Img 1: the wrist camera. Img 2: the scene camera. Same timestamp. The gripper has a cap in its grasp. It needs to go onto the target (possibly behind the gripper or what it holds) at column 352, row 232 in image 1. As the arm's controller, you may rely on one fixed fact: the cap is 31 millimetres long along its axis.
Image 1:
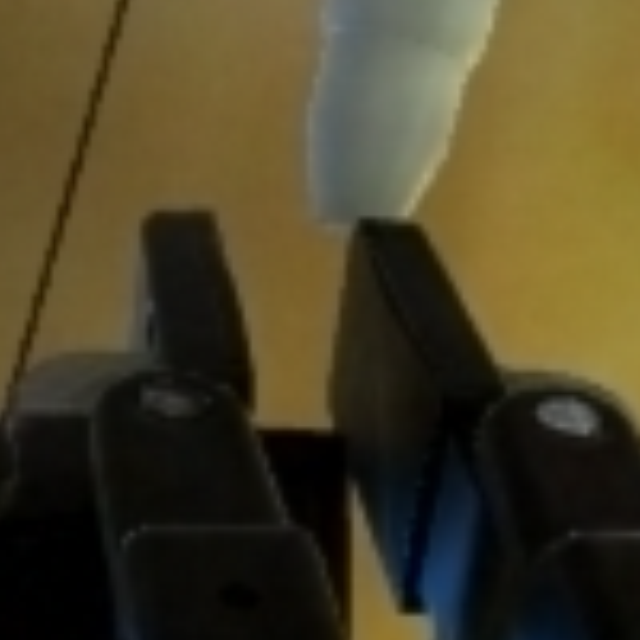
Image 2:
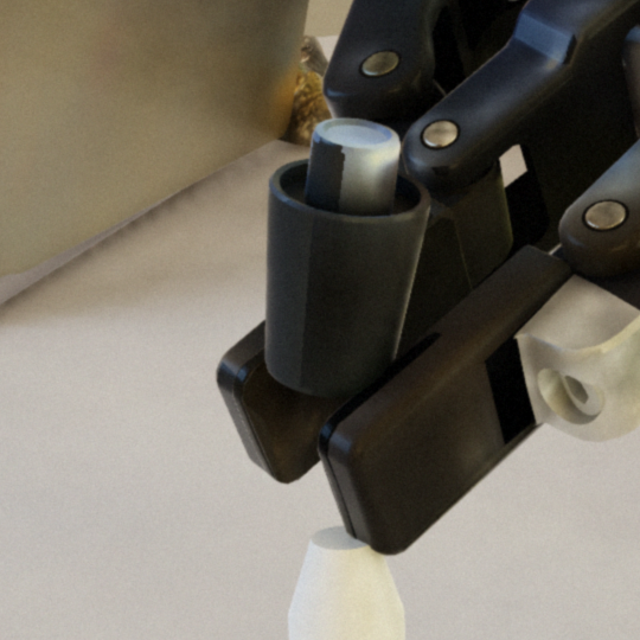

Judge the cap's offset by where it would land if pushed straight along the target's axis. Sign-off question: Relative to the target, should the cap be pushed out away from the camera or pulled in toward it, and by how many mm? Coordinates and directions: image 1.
Out away from the camera, 1.5 mm

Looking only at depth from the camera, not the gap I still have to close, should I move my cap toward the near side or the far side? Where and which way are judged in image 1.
Toward the far side.

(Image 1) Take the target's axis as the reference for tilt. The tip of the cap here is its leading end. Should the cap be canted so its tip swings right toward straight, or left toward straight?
Right

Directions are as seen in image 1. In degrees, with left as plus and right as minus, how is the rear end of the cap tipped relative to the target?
-12°

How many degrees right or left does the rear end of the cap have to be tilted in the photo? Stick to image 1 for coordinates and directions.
12° left.

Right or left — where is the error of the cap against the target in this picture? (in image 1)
Left

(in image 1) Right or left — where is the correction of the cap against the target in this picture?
Right

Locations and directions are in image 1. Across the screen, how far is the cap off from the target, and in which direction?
2.7 mm to the left

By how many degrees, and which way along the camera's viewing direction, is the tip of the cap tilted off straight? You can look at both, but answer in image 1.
2° toward the camera

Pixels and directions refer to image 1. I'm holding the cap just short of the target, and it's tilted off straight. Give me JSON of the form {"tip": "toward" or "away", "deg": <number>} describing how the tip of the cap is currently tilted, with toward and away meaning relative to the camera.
{"tip": "toward", "deg": 2}

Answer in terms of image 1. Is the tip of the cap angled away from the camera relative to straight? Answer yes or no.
no
